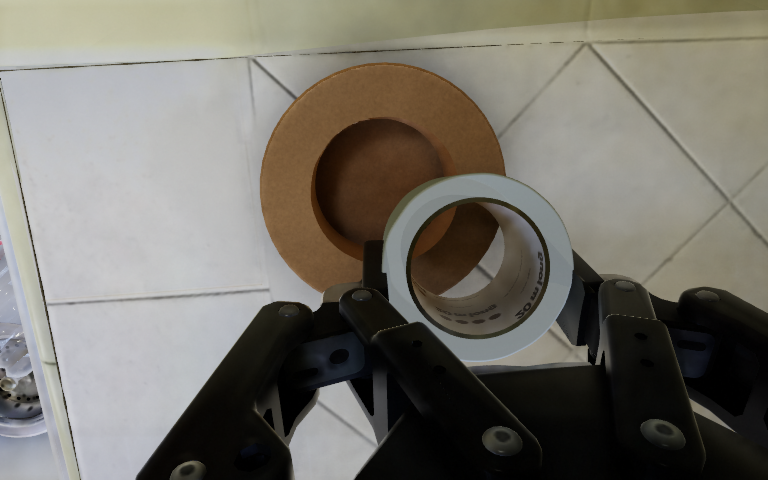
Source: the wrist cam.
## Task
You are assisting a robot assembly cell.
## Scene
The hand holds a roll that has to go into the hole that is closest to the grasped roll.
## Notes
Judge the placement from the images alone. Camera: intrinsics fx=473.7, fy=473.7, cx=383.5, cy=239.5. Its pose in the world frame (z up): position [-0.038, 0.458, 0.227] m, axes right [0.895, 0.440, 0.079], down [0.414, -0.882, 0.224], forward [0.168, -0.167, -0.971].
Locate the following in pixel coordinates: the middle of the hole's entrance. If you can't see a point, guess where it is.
(385, 193)
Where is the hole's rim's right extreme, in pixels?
(459, 192)
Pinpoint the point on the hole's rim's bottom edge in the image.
(385, 265)
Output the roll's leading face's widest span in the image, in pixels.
145
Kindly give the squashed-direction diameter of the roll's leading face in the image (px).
141
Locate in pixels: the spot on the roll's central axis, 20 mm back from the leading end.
(462, 256)
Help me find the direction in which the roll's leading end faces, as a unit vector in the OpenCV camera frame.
[0.00, -0.11, 0.99]
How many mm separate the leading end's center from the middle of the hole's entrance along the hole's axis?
Hard to tell when looking along the axis: about 3 to 23 mm. A side view would settle it.
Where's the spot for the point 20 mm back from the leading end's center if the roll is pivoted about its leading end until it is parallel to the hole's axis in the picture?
(466, 262)
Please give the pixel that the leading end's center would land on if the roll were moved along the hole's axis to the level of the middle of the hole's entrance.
(451, 245)
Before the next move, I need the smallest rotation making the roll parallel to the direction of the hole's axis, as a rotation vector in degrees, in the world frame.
[4, 7, 0]
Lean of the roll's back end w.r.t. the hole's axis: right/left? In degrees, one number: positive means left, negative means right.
5
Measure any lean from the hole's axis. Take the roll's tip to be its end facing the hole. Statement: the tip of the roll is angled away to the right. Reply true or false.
true
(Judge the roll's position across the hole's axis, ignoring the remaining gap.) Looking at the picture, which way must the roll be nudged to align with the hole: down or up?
Up
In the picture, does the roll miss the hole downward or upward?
It misses downward in the picture.
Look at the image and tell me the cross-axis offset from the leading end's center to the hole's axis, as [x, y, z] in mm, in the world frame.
[-33.5, 7.5, 0.0]
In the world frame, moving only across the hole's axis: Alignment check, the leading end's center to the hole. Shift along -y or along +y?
+y
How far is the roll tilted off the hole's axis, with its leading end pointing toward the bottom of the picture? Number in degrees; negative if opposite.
7
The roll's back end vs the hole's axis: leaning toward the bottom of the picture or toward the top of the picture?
up
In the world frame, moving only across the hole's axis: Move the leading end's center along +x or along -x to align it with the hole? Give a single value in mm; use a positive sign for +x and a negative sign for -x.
-33.5
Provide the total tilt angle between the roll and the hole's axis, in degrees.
8
